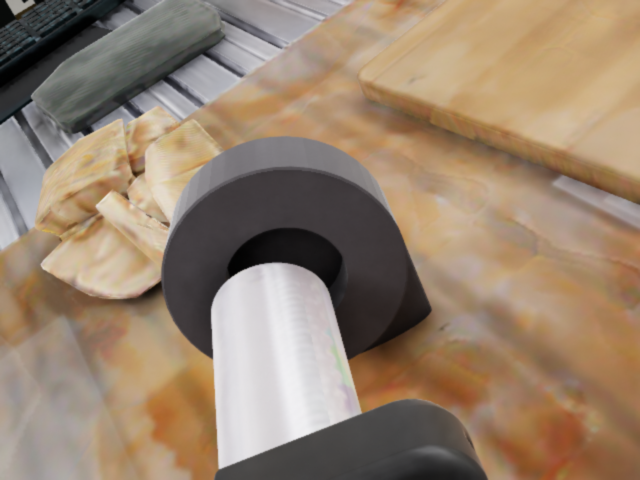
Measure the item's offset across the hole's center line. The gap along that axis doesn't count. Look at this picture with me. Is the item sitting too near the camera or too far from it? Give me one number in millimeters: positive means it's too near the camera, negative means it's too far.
-5.9 mm

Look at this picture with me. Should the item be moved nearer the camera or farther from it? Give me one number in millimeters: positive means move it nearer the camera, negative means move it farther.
+5.9 mm

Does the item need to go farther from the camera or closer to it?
Closer to the camera, by 5.9 mm.

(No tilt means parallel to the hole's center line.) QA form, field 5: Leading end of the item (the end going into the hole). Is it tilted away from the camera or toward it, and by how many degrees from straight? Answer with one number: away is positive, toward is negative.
-8°

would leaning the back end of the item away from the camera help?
no

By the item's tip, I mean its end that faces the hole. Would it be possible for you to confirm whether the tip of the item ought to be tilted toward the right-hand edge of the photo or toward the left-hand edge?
It ought to be tilted toward the right-hand edge.

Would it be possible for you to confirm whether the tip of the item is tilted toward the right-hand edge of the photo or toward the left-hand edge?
It is tilted toward the left-hand edge.

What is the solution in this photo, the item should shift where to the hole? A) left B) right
B

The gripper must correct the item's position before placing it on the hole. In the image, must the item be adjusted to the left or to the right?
To the right
